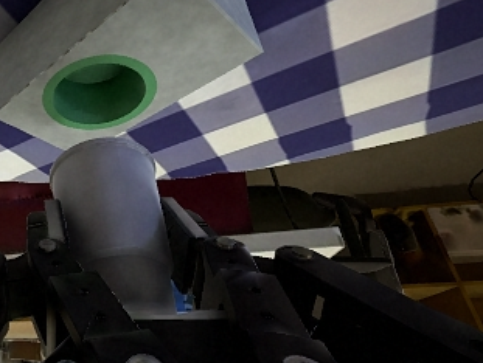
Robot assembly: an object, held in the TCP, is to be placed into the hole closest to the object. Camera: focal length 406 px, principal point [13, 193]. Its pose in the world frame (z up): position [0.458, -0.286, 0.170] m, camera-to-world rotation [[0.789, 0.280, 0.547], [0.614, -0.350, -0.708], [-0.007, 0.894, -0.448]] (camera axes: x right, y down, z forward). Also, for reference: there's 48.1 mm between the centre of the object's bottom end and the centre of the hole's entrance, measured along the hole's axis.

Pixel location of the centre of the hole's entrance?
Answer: [98, 96]
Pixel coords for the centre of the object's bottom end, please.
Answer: [101, 174]
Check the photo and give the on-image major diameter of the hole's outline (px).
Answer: 94
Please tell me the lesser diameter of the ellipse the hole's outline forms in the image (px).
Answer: 59
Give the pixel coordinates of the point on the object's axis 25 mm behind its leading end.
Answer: [108, 222]
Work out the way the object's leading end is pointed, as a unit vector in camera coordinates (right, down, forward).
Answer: [0.01, -0.78, 0.63]
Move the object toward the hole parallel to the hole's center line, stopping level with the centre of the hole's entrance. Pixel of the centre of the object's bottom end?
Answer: [92, 88]
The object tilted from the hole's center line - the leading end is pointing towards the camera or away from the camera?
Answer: Away
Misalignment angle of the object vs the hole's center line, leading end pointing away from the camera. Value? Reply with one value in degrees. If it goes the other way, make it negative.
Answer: 12.0
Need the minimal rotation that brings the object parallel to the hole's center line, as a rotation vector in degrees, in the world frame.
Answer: [9, 8, 0]
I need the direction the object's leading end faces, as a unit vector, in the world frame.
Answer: [0.14, -0.16, -0.98]
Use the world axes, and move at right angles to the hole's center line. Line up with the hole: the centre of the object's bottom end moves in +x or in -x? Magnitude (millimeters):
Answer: 6.9 mm +x
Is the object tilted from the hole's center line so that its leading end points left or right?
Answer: Left
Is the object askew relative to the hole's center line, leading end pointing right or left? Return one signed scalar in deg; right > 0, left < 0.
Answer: -2.6
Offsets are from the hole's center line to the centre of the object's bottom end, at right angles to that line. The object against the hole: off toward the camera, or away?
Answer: toward the camera
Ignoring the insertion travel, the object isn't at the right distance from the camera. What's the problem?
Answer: It's too close to the camera.
